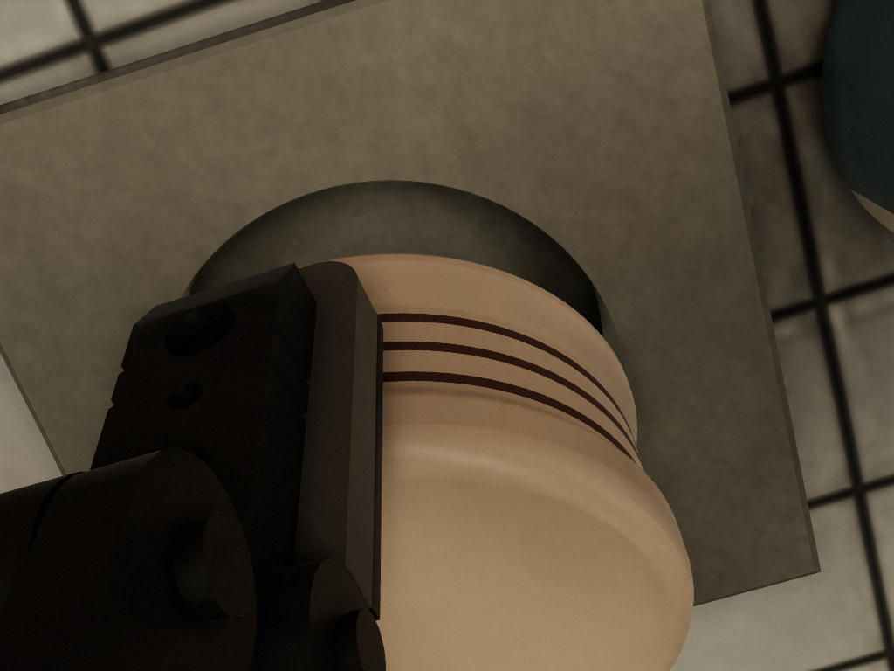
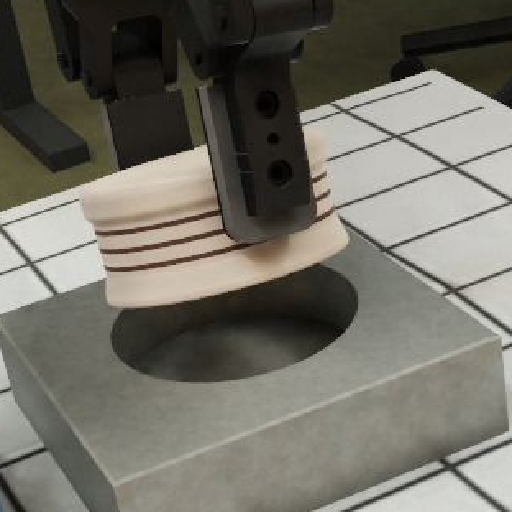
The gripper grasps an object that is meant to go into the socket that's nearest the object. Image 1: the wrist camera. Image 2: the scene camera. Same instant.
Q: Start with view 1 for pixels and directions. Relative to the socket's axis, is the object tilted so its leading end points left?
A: Yes
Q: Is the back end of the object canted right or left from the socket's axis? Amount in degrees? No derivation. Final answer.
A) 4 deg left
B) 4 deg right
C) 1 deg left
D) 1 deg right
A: B
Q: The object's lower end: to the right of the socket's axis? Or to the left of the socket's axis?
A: Left
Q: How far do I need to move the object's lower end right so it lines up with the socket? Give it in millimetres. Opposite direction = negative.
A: 1
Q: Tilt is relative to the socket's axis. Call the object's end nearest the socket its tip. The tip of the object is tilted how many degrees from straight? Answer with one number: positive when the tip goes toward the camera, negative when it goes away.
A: +18°
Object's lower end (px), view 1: (387, 456)
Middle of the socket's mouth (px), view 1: (393, 411)
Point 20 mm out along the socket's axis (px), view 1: (392, 482)
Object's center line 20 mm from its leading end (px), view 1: (396, 583)
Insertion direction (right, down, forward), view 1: [-0.04, -0.37, 0.93]
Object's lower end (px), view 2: (228, 271)
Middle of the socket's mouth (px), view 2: (233, 315)
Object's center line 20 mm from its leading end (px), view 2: (209, 196)
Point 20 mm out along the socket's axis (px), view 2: (221, 248)
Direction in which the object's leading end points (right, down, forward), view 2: [0.25, 0.95, 0.20]
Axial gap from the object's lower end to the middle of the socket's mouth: 13 mm
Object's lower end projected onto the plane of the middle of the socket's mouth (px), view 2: (236, 314)
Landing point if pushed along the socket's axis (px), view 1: (388, 413)
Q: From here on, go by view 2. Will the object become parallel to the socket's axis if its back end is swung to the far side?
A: No
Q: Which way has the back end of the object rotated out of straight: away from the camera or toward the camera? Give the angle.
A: Away from the camera, 18°
